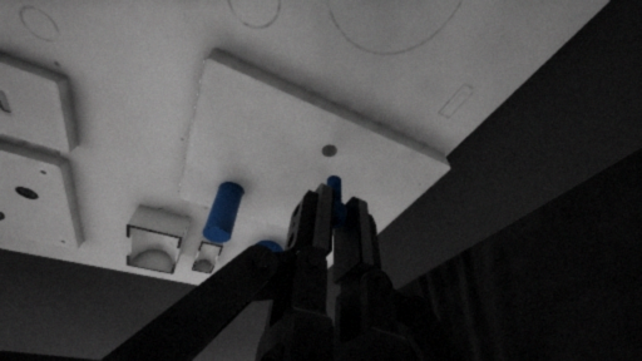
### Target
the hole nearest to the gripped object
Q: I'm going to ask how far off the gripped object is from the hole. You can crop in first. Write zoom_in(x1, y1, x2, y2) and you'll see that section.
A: zoom_in(270, 90, 400, 220)
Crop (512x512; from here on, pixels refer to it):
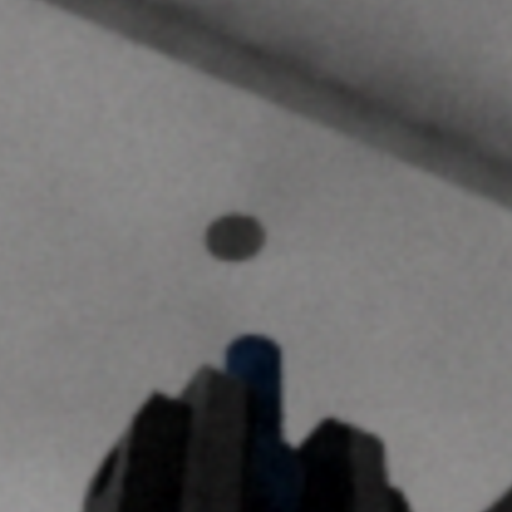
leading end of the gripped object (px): (253,353)
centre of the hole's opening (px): (235,239)
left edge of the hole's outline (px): (204,240)
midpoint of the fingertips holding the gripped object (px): (254,483)
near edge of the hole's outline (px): (233,214)
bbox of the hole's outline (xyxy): [205, 214, 265, 262]
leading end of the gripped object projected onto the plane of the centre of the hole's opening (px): (248,271)
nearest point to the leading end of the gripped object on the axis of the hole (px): (239,320)
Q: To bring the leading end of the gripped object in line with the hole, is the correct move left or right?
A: left
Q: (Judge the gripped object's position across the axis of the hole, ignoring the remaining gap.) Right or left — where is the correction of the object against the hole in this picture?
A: Left
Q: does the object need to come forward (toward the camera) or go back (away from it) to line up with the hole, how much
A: forward, 6 mm
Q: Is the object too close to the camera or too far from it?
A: Too far
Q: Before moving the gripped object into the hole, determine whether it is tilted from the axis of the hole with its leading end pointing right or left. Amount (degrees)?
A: Unclear from this view: probably between 20 degrees left and 10 degrees right. I'd look again from closer, or from another side.
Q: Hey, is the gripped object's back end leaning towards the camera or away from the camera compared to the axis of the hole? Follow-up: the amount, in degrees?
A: Hard to tell from this view: somewhere between 18 degrees towards and 17 degrees away. A closer look or another angle would help.
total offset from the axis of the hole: 7 mm
